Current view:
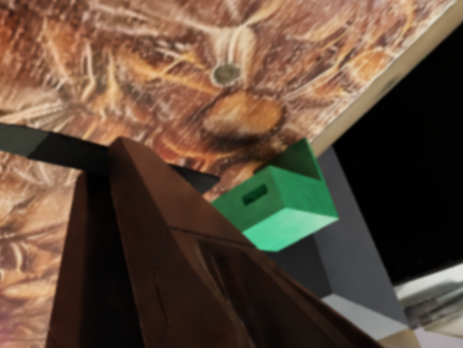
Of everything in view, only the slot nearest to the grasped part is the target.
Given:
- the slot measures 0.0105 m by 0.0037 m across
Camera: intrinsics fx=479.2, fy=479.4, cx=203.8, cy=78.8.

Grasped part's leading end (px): (210, 186)
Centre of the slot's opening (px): (254, 194)
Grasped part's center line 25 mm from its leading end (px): (153, 172)
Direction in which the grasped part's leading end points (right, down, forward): [0.61, 0.31, 0.73]
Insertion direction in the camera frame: [0.64, 0.29, 0.71]
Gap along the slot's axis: 25.4 mm
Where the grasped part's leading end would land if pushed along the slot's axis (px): (258, 196)
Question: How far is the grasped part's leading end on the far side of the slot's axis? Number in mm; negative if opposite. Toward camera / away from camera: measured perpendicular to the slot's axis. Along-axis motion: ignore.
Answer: -1.5
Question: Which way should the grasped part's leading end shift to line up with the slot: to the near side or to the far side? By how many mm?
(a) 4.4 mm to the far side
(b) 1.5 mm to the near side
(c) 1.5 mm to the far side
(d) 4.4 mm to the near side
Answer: c
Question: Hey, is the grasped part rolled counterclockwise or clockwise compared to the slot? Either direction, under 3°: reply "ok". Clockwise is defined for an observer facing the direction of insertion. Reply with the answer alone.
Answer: Counterclockwise
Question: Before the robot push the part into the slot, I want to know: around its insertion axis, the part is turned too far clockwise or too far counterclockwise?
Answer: Too far counterclockwise
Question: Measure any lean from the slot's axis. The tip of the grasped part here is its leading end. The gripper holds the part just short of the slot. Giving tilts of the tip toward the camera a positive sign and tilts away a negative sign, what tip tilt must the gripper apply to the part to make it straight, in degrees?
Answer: +2°
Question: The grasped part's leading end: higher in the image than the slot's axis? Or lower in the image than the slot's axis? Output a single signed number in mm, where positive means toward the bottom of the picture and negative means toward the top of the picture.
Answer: +0.3
